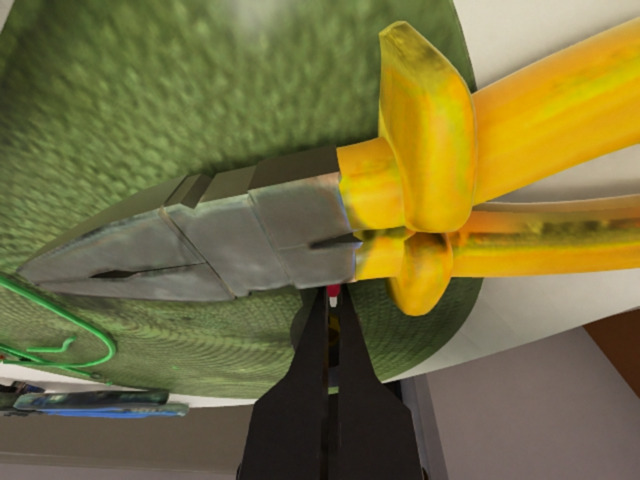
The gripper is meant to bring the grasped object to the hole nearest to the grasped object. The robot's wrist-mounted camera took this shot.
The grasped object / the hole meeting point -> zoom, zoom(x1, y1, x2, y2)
zoom(270, 270, 380, 380)
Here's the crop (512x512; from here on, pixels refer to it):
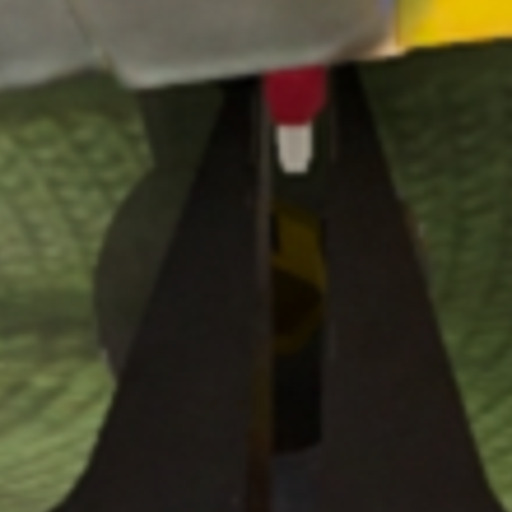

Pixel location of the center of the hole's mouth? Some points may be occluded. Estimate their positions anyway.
(260, 271)

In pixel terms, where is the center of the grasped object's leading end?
(294, 162)

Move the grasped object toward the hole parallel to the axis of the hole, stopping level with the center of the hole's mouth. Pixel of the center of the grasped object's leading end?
(295, 178)

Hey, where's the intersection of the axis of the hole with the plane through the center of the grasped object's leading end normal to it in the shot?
(257, 256)

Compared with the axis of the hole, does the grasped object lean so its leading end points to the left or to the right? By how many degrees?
Left, 1°

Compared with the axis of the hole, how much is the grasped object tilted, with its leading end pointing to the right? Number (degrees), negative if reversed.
-1

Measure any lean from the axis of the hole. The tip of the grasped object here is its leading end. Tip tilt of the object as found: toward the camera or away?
As found, the tip is tilted 4° away from the camera.

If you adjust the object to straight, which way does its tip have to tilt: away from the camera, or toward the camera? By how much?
Toward the camera, 4 degrees

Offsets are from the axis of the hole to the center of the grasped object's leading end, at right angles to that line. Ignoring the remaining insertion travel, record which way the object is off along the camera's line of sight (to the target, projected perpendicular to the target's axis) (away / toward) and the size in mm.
Away, 6.8 mm

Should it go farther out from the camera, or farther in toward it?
Farther in toward the camera, 6.8 mm.

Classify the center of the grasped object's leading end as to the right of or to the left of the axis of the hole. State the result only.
Right

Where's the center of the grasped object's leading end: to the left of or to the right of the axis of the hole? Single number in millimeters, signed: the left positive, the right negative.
-3.5

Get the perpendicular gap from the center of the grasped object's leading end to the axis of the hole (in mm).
7.6 mm
